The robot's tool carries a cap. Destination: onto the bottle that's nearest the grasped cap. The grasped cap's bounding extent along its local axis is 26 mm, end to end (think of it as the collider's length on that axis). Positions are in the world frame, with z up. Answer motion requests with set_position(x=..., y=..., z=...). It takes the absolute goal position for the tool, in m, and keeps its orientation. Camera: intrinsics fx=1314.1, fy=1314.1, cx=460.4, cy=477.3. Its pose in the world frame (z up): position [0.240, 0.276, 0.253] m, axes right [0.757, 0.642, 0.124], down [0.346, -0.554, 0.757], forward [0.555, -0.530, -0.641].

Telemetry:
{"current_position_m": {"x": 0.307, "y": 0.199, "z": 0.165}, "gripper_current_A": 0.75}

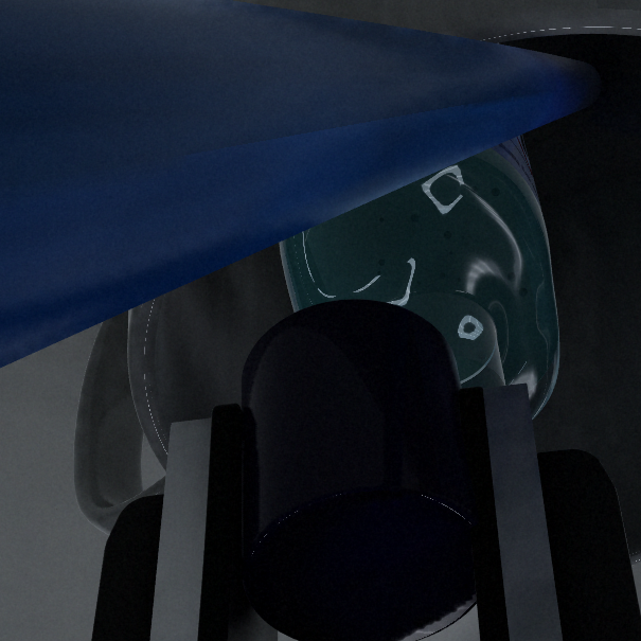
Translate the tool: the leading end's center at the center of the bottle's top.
set_position(x=0.319, y=0.200, z=0.153)

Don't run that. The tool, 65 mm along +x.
set_position(x=0.372, y=0.199, z=0.165)
